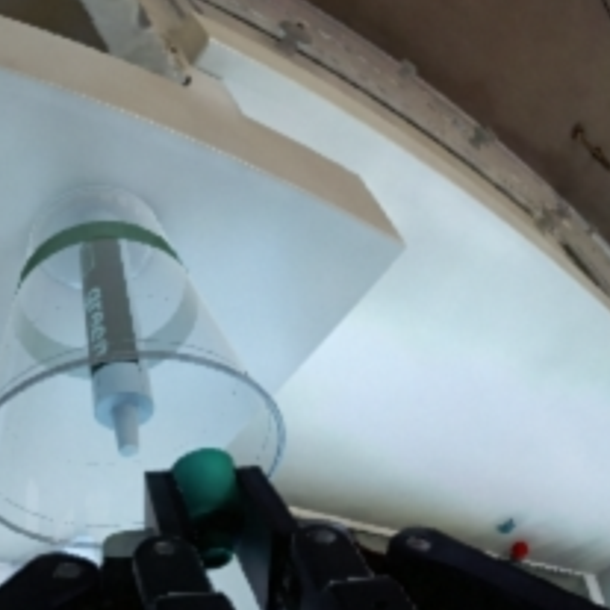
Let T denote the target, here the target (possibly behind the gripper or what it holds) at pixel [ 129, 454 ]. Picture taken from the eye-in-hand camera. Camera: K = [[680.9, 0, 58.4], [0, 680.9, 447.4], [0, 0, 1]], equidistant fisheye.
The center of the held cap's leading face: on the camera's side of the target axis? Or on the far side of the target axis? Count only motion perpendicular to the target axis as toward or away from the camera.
Camera's side
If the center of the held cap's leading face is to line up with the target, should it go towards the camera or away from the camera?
Away
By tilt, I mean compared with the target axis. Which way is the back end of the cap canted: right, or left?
It's canted left.
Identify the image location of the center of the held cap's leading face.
(201, 469)
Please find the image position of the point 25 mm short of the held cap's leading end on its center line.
(211, 550)
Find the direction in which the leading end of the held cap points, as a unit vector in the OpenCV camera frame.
[0.03, -0.74, 0.67]
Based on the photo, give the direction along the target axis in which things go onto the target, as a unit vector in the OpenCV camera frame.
[-0.04, -0.79, 0.61]
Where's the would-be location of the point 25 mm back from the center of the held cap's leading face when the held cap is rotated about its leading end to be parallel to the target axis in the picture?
(217, 554)
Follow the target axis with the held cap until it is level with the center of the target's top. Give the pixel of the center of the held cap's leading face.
(193, 430)
